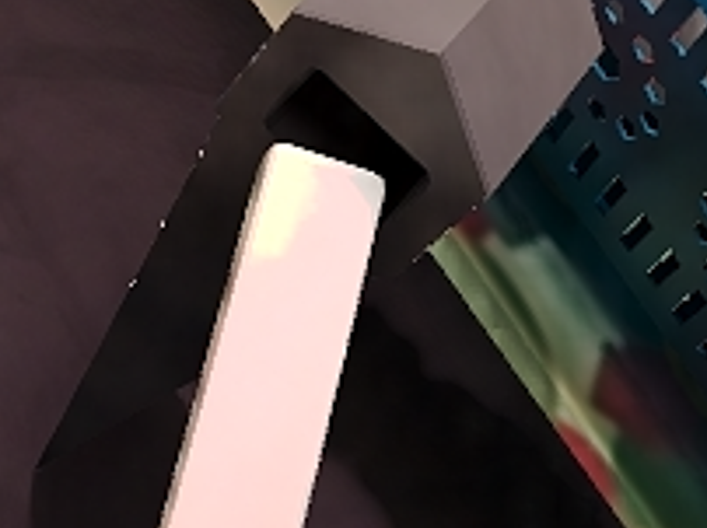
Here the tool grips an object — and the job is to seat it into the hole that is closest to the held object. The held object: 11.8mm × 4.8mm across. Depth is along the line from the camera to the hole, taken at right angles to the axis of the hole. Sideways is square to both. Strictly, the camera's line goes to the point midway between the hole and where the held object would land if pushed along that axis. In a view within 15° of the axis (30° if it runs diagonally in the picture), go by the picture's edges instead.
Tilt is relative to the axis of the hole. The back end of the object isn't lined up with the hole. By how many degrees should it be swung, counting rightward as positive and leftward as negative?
-24°

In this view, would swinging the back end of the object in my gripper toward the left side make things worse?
No

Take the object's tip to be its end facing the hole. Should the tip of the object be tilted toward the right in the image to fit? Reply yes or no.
yes

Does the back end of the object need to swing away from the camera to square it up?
No

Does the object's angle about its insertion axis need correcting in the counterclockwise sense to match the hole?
No.

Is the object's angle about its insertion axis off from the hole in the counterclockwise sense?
Yes.

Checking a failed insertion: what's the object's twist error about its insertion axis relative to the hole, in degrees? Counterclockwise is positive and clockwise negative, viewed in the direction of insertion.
11°
